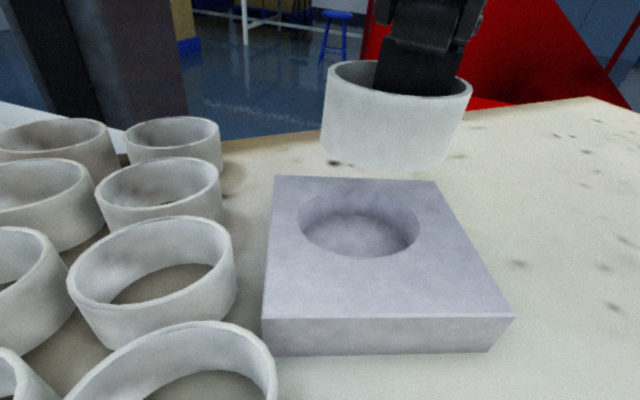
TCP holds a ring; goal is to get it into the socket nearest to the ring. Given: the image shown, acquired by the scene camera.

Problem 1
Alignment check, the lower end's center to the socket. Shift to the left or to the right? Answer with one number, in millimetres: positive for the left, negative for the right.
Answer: 2.0
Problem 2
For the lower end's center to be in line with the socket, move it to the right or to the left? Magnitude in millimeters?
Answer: 2.0 mm left
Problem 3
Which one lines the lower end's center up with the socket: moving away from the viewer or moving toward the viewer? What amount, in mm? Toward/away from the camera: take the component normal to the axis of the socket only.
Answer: 8.5 mm toward
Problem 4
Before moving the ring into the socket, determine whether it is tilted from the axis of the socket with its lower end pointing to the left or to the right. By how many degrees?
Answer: 1° left
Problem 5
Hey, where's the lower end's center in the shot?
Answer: [383, 144]
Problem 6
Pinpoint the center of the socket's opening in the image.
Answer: [359, 219]
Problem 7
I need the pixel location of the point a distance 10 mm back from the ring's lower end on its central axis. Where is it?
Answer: [392, 108]
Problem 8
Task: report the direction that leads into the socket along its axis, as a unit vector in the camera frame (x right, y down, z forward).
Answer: [-0.09, 0.79, 0.61]
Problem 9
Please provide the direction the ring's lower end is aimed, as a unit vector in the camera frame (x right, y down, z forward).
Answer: [-0.10, 0.79, 0.61]
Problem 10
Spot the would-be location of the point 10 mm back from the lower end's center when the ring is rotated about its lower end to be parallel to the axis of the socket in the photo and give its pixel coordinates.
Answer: [391, 108]
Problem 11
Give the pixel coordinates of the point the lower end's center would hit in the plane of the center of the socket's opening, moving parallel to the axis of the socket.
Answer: [369, 203]
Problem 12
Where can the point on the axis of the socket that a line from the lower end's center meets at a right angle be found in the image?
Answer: [372, 158]
